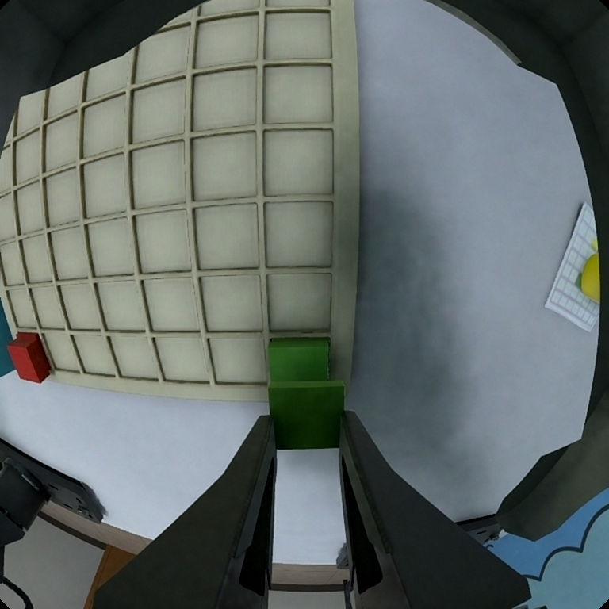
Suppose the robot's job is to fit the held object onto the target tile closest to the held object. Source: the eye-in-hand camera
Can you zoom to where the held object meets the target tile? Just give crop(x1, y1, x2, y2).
crop(230, 290, 380, 440)
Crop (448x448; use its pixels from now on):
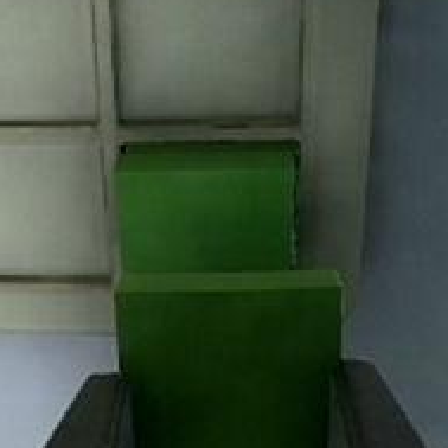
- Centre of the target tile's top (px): (205, 246)
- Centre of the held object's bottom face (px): (229, 366)
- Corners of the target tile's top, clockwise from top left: (110, 171), (295, 167), (292, 311), (124, 315)
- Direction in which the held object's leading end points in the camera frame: [-0.01, -0.13, 0.99]

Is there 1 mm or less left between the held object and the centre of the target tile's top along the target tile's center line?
No
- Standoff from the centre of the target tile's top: 25.8 mm
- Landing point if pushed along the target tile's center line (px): (225, 245)
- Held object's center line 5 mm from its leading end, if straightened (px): (230, 395)

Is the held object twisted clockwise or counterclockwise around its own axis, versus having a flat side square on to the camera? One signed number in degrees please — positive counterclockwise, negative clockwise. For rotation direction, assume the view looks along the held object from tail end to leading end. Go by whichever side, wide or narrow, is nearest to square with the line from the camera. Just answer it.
-1

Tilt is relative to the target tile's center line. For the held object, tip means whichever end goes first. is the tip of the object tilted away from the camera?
yes

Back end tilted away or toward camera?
toward

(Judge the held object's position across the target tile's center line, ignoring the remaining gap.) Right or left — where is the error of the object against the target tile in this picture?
Right

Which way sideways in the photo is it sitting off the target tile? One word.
right
